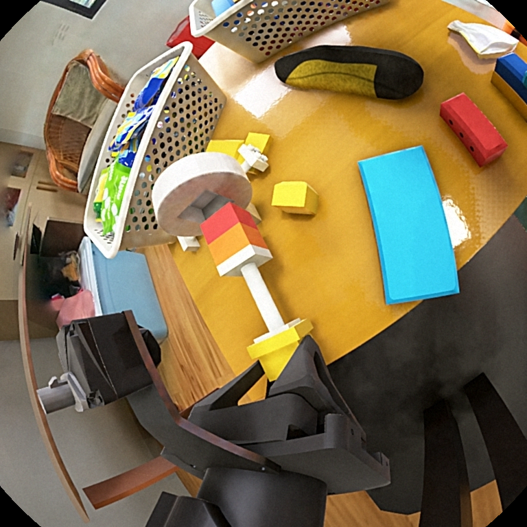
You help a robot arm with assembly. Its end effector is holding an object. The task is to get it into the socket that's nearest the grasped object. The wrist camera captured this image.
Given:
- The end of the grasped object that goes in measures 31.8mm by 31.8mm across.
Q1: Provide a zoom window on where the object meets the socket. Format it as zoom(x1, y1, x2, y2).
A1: zoom(150, 150, 360, 360)
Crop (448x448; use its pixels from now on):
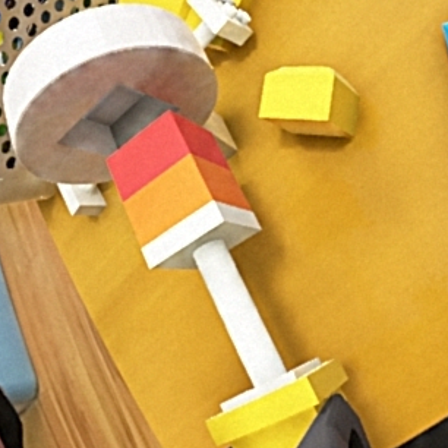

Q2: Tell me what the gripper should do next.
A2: Twist the object 5° counterclockwise, as seen from its tail end. Shift the object 12.1 mm left and 2.3 mm towards the camera. Then guide it straight in.
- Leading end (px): x=160, y=145
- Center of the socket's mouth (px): x=119, y=125
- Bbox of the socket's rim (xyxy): [56, 82, 180, 159]
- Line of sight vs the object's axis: 61°
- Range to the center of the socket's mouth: 20.6 cm
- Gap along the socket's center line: 14.8 mm
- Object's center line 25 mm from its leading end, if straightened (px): x=183, y=198
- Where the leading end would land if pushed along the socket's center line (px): x=148, y=116
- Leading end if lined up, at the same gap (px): x=130, y=154
